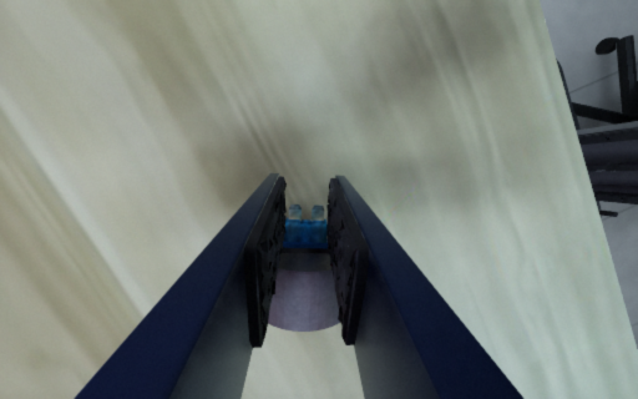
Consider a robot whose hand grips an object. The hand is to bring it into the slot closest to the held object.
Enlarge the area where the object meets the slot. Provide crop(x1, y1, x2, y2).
crop(250, 150, 380, 280)
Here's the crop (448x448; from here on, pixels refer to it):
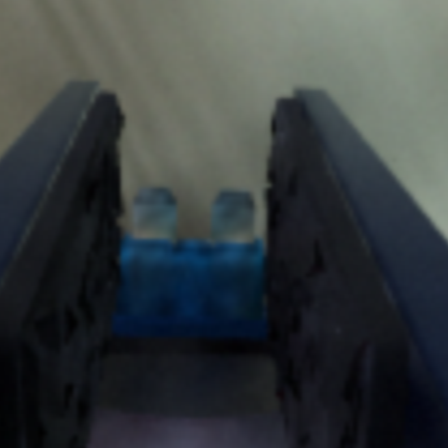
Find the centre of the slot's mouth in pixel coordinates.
[192, 338]
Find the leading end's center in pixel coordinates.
[190, 325]
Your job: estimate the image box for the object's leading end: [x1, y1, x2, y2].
[112, 312, 267, 340]
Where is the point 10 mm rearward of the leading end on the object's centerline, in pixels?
[193, 255]
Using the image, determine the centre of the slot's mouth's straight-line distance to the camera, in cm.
9.7 cm
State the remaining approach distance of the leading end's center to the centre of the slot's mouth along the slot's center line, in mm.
2 mm
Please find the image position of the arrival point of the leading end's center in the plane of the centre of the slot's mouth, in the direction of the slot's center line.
[190, 339]
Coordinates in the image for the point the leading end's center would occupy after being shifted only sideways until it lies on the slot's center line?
[192, 325]
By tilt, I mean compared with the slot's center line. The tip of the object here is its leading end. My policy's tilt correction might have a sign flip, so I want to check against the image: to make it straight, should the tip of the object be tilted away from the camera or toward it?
The tip should be tilted toward the camera.
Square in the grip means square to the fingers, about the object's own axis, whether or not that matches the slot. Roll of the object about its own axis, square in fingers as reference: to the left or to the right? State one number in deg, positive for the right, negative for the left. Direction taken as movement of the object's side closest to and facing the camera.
-1.5
